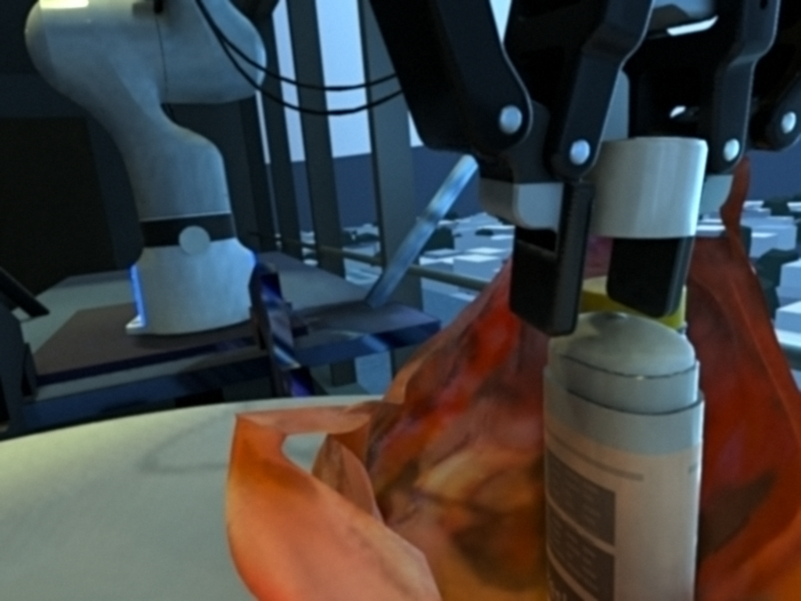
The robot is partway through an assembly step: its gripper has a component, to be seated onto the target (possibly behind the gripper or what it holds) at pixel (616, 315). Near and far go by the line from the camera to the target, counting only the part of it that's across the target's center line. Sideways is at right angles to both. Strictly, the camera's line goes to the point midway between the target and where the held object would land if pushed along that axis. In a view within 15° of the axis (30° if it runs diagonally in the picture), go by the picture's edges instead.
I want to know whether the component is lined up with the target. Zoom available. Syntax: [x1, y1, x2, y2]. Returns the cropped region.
[500, 100, 750, 350]
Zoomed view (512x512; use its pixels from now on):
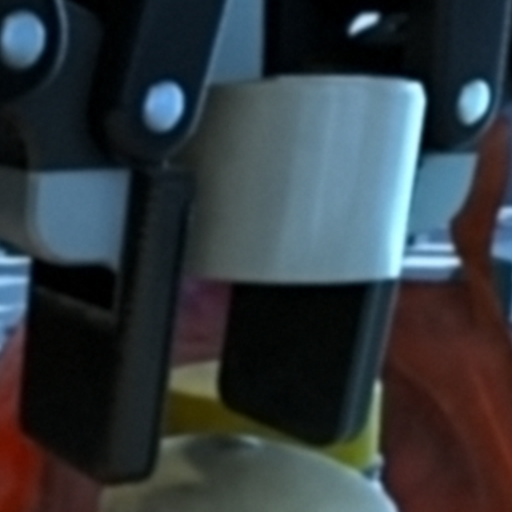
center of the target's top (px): (239, 440)
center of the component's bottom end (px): (210, 261)
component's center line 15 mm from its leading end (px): (222, 140)
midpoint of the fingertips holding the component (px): (184, 442)
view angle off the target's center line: 75 degrees
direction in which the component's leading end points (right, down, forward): [0.00, 0.97, 0.25]
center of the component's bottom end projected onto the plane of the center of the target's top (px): (209, 441)
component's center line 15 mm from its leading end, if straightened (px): (211, 140)
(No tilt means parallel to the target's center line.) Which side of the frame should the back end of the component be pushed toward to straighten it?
Left
